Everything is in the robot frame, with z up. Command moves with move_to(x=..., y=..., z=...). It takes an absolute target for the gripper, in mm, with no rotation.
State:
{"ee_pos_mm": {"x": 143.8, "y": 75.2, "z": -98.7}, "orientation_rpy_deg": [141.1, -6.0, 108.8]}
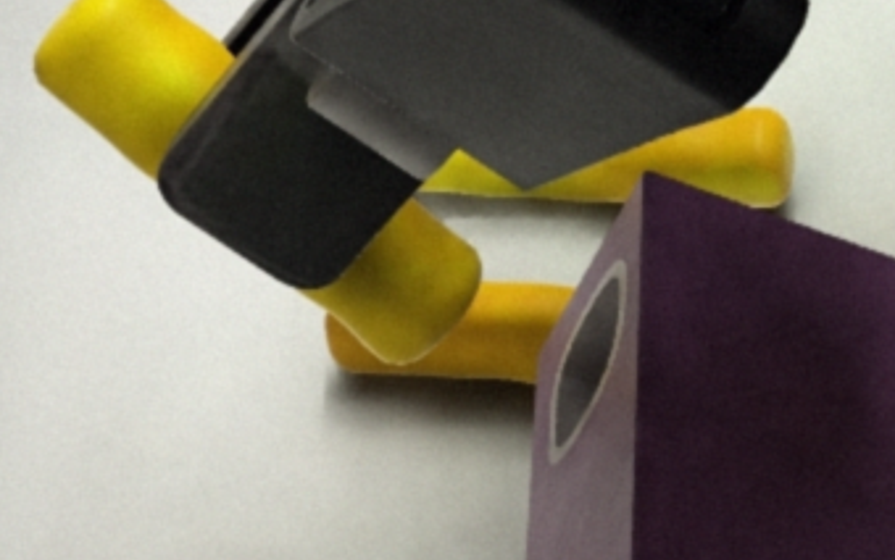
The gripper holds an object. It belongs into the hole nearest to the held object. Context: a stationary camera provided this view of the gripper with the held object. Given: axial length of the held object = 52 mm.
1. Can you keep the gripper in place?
move_to(x=143.8, y=75.2, z=-98.7)
